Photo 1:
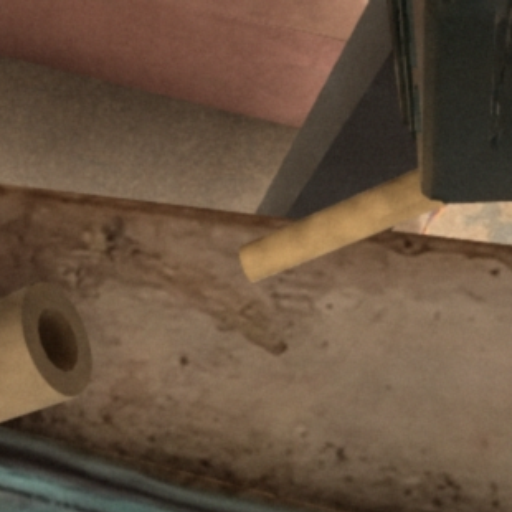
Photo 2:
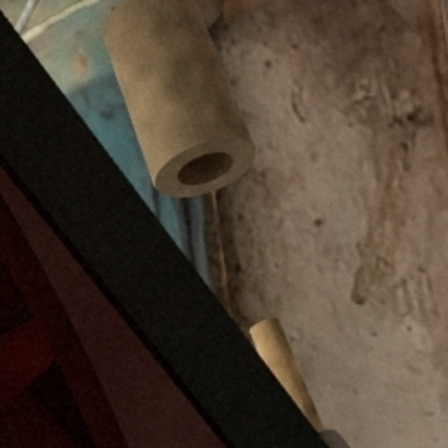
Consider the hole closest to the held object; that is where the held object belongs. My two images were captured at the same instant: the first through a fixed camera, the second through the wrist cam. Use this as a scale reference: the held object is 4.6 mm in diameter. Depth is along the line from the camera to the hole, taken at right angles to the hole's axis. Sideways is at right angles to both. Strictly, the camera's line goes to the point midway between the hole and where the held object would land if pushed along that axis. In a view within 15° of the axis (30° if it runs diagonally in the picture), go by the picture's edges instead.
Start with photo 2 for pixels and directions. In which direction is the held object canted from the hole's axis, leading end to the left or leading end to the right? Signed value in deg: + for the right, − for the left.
-2
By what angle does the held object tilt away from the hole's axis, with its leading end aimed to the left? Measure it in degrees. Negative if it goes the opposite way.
2
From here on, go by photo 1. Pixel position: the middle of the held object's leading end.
(247, 264)
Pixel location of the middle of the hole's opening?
(58, 339)
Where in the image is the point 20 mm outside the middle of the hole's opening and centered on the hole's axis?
(188, 287)
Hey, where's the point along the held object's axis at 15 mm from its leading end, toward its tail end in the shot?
(387, 205)
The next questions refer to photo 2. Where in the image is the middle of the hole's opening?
(205, 169)
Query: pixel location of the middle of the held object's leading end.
(264, 325)
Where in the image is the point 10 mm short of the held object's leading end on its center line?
(290, 387)
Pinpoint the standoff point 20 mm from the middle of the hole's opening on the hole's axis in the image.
(247, 280)
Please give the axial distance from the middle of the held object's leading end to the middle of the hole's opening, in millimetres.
27.5 mm
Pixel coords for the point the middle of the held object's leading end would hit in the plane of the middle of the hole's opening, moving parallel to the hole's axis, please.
(206, 168)
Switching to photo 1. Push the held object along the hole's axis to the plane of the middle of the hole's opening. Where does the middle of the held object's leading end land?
(58, 339)
